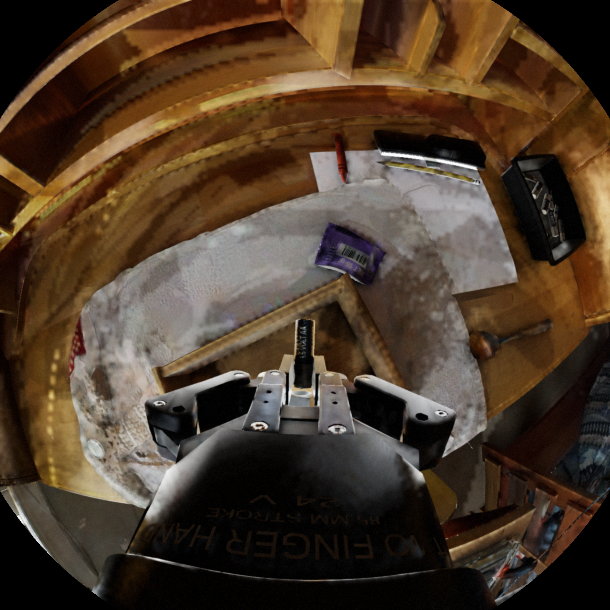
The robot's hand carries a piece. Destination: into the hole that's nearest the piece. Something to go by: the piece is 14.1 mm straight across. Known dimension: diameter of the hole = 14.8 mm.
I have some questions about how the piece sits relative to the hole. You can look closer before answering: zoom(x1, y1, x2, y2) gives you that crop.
zoom(260, 310, 360, 410)
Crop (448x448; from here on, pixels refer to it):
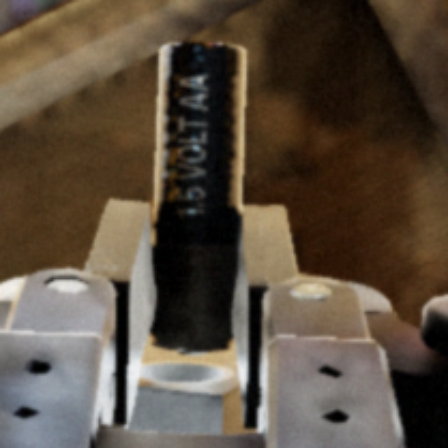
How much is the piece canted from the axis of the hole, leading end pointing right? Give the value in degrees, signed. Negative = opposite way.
-1
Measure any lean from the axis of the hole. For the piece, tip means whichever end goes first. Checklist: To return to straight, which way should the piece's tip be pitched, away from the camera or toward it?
The tip should be pitched 3° away from the camera.
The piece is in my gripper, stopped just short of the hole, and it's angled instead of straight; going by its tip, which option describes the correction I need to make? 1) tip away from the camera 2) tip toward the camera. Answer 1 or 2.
1
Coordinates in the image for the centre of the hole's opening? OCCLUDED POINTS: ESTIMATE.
x=179, y=372
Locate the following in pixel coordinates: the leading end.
x=192, y=353
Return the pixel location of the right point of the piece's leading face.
x=234, y=354
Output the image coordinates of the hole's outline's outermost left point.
x=133, y=371
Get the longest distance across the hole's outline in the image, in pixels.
91
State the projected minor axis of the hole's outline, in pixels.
19
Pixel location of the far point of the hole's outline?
x=179, y=363
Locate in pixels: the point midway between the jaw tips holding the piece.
x=196, y=262
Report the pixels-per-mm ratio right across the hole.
6.2
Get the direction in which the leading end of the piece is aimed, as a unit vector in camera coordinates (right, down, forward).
[-0.03, 0.98, -0.18]
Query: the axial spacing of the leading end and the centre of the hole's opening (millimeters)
3
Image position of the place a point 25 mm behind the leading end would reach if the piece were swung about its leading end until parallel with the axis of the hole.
x=195, y=202
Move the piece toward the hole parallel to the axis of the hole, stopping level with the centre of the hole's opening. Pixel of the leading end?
x=192, y=371
